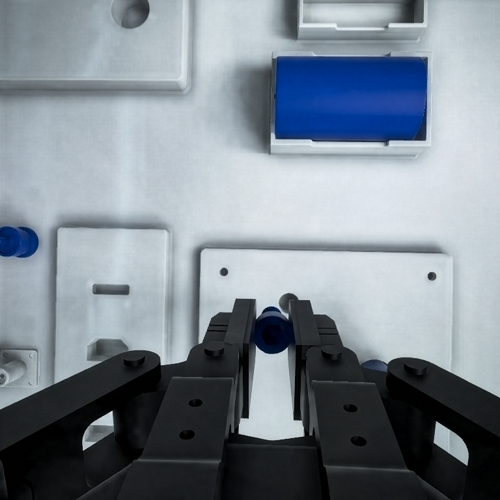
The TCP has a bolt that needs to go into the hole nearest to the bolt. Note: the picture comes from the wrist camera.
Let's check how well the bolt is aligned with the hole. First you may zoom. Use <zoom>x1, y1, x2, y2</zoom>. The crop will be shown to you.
<zoom>230, 250, 330, 350</zoom>
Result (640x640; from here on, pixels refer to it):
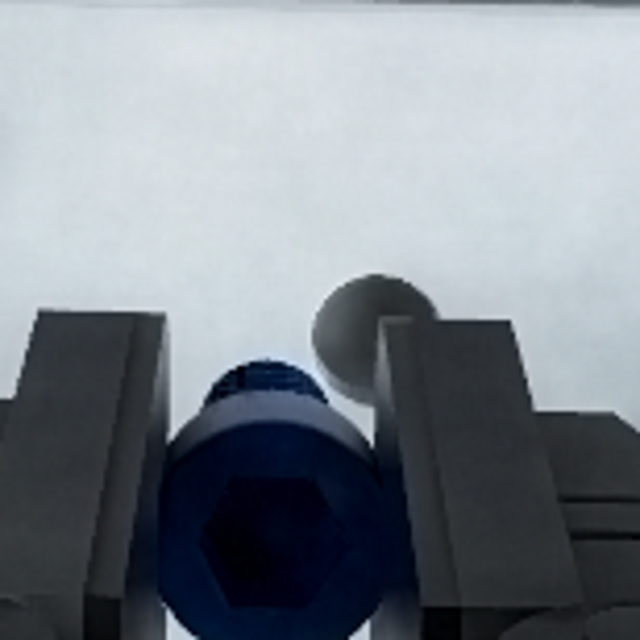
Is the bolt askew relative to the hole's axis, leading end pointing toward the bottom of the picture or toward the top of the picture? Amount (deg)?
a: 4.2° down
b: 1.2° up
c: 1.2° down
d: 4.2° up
d
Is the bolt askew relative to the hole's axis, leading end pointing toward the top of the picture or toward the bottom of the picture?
up
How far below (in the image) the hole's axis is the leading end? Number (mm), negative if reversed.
2.2
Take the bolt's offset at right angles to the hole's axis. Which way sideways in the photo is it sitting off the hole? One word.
left
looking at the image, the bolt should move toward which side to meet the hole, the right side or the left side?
the right side
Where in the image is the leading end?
(265, 425)
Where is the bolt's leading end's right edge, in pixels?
(334, 426)
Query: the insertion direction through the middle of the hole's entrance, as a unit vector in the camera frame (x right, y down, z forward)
[0.04, 0.01, 1.00]
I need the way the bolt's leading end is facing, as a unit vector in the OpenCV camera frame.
[0.04, -0.07, 1.00]
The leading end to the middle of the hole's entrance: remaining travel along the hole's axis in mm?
Can't tell exactly when looking along the axis: roughly 11 to 32 mm. A side view would help.
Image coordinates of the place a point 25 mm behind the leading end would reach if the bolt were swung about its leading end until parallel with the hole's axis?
(266, 492)
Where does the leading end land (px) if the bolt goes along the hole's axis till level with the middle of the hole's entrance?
(265, 372)
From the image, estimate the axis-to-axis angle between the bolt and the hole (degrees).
4.2°
